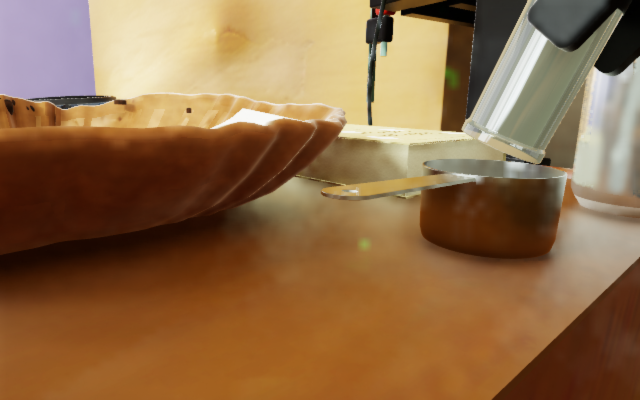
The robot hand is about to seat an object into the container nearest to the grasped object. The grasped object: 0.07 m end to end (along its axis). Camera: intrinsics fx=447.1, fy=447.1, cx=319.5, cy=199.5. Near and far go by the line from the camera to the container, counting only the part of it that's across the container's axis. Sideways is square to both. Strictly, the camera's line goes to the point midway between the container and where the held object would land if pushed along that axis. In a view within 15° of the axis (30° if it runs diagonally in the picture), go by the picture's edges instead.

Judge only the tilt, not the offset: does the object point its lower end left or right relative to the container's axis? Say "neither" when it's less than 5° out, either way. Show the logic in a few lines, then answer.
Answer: Lower end at (499, 145)
30 mm back along its center line: (538, 73)
If it were straight, that would be at (508, 68)
The difference has a component of 30.5 px right
At about 2.84 px/mm, that's 30.5 / 2.84 = 10.7 mm
Its rear end leans asin(10.7 / 30) = 21° that way, so its lower end points left
So: left

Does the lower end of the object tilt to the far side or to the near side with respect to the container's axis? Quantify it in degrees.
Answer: far side, 2°

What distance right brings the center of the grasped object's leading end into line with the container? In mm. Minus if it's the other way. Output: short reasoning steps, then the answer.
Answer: Lower end at (499, 145), container at (490, 167)
Gap along the axis ≈ 8.7 mm
Pushed straight in, it lands at (497, 167)
Its miss has a component of 6.3 px right
Scale that way ≈ 2.64 px/mm
Offset = 6.3 / 2.64 = 2.4 mm
So: -2.4
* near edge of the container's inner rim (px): (489, 176)
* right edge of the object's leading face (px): (539, 163)
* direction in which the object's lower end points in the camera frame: [-0.34, 0.87, 0.36]
